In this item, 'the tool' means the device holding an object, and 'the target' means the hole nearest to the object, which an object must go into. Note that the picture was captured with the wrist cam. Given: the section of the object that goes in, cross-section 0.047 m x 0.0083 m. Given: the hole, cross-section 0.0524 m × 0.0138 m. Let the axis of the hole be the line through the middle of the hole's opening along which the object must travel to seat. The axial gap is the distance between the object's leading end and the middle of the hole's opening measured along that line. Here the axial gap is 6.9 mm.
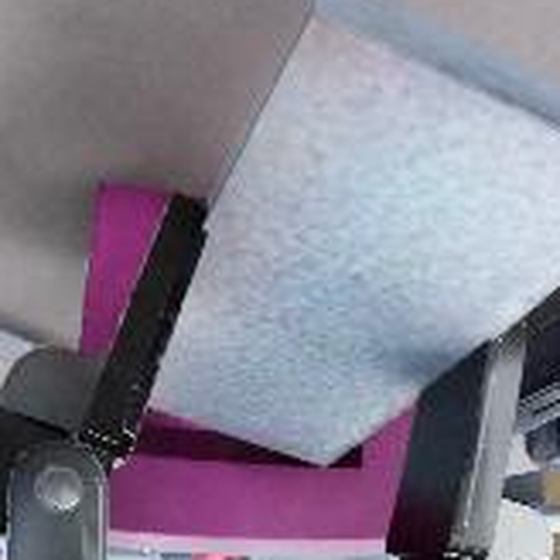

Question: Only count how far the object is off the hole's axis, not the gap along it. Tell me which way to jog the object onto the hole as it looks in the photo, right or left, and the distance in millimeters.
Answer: Right, 6.1 millimeters

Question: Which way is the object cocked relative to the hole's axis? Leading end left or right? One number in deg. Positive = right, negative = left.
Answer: -5

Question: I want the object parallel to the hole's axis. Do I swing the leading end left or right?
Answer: Right

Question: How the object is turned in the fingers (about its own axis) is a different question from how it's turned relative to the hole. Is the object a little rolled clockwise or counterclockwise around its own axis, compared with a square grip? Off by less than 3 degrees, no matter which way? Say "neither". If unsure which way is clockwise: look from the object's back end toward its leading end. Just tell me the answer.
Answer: neither

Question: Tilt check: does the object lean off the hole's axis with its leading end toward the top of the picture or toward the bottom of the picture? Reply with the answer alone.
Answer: Down

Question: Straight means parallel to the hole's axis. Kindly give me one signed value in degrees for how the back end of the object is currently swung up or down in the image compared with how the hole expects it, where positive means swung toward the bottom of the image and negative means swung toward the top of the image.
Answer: -6°

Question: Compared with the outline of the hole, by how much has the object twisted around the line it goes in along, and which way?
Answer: Clockwise, 14°.

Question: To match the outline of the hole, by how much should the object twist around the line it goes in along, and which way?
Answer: Anticlockwise, 14°.

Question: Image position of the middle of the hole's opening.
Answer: [248, 433]

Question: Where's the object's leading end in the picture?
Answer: [228, 417]

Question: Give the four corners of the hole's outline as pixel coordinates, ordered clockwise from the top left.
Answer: [130, 392], [360, 410], [363, 468], [126, 453]

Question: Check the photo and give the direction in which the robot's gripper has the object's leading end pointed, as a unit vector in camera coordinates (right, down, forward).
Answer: [-0.36, 0.64, 0.67]

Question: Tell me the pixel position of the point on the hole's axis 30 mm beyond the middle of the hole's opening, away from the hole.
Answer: [285, 400]

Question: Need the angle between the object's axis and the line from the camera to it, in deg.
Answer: 26 degrees

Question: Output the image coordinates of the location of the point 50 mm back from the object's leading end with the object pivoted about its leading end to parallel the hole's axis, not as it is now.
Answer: [294, 344]

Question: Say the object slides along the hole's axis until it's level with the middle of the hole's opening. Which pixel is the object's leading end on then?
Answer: [221, 424]
